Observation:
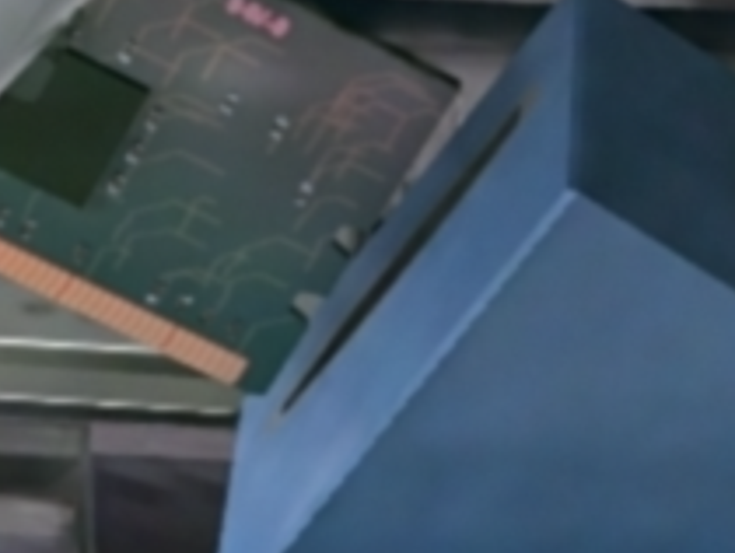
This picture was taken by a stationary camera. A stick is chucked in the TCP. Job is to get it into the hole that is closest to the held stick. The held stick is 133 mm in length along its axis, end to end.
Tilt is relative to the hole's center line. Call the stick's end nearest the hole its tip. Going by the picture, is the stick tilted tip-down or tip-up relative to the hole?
tip-up
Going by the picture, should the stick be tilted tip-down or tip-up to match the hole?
tip-down
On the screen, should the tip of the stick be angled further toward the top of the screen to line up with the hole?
No
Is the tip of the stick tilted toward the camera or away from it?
toward
